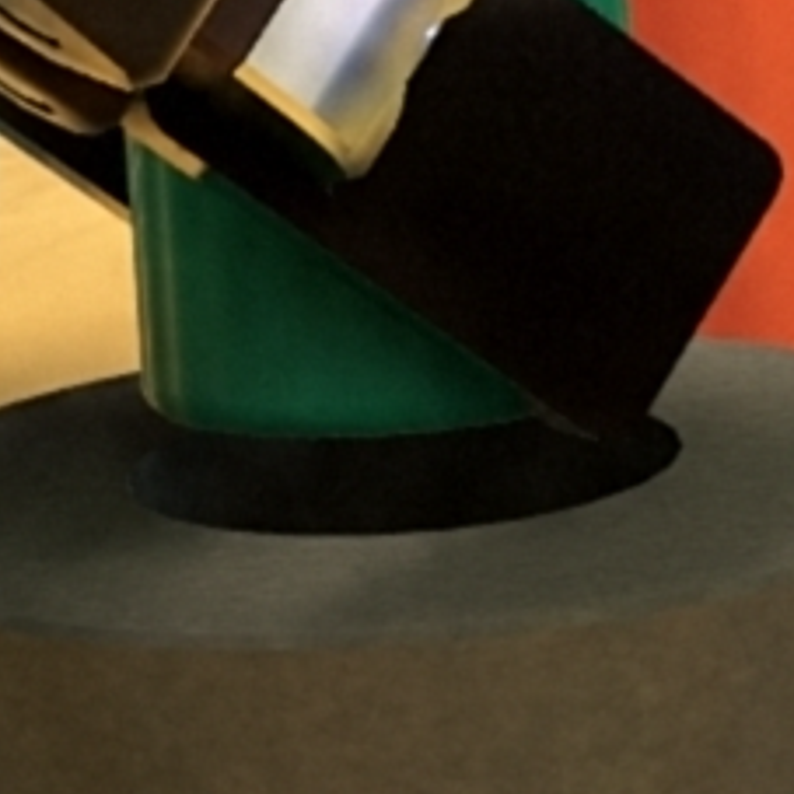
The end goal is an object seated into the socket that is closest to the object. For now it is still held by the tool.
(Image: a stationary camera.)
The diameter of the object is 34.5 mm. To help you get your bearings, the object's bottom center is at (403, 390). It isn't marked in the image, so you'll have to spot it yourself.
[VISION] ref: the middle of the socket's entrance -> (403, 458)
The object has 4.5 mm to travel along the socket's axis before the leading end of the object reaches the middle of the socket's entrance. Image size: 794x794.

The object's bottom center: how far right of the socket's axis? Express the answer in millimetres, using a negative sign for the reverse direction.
0.3

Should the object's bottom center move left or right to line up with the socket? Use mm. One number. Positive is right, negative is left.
-0.3

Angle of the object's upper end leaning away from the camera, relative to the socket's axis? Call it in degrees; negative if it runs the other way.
3

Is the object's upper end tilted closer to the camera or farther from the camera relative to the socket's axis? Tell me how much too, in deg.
Farther, 3 degrees

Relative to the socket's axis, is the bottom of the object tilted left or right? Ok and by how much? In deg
0 degrees
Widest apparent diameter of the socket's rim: 560 px
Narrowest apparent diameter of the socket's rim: 141 px
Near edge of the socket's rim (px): (408, 534)
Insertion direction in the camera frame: [0.07, 0.99, 0.14]
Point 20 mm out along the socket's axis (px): (382, 164)
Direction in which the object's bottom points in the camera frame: [0.08, 0.99, 0.08]
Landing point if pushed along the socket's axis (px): (408, 456)
